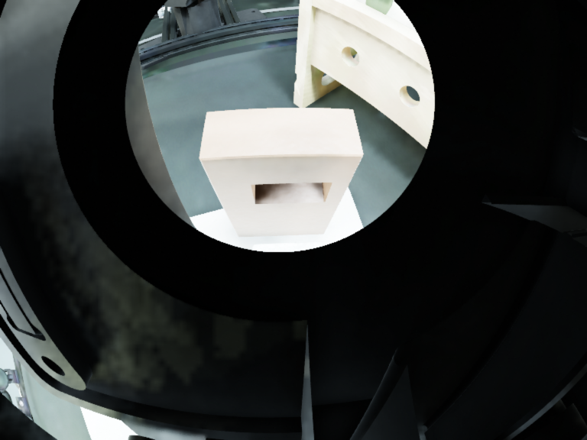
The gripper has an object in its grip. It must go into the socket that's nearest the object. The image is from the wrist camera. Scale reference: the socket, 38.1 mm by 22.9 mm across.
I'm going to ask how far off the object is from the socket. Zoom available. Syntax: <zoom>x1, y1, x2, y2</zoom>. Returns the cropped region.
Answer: <zoom>190, 150, 340, 300</zoom>
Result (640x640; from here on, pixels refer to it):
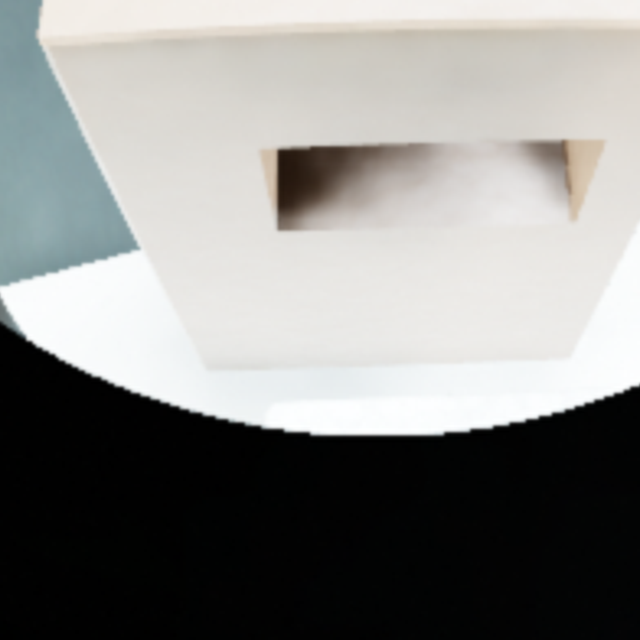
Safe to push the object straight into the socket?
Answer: Not yet. Move the object 3 mm away from the camera. Then slide it straight in.
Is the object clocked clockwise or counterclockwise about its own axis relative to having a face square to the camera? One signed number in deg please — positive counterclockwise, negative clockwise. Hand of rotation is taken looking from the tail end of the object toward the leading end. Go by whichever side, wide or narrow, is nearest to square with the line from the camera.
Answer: -2.1
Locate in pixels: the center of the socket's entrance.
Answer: (430, 188)
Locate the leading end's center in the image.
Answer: (447, 418)
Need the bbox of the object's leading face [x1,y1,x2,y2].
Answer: [263, 383, 632, 447]
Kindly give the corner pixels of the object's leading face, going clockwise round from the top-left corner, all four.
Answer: (263, 401), (632, 383), (600, 432), (288, 447)
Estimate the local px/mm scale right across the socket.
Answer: 8.5
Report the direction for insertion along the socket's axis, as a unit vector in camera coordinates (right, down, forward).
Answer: [-0.05, -0.94, 0.34]
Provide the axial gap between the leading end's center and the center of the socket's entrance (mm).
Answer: 29 mm
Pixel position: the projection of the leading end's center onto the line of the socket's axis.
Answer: (443, 426)
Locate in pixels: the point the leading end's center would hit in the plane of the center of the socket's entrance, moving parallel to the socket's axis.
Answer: (433, 175)
